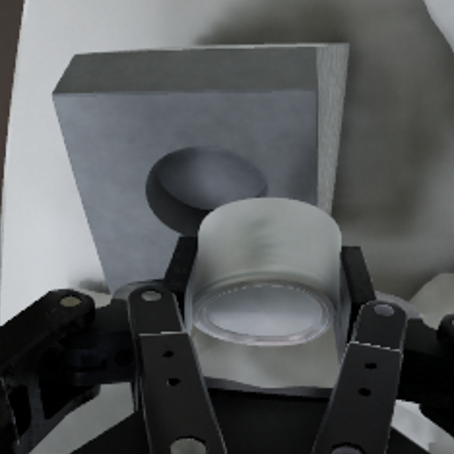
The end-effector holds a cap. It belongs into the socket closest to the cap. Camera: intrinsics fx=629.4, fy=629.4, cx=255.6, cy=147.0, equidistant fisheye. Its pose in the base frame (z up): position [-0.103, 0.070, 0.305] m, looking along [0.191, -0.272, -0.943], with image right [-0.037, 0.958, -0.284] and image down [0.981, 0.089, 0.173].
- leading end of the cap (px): (270, 240)
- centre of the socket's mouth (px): (207, 196)
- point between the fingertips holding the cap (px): (266, 268)
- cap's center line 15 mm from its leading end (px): (268, 282)
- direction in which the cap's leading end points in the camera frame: [0.05, -0.73, 0.68]
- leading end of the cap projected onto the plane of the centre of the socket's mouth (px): (273, 174)
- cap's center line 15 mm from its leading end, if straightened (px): (268, 277)
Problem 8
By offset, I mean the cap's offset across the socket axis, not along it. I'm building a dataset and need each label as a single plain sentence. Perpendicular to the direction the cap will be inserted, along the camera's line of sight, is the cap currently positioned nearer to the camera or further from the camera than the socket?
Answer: It is positioned nearer to the camera.
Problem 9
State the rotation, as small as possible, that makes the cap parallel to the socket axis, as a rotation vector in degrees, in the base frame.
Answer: [0, -9, 2]
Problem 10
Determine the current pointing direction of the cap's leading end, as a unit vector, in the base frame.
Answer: [-0.58, -0.20, -0.79]
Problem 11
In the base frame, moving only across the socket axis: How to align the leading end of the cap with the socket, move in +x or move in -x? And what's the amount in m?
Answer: 0.011 m +x
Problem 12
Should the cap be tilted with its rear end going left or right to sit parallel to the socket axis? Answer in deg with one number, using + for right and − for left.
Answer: -1
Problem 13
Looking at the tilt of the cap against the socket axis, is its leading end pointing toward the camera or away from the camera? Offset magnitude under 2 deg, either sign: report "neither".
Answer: toward
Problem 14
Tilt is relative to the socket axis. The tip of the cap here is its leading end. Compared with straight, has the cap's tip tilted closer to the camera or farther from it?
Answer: Closer to the camera.
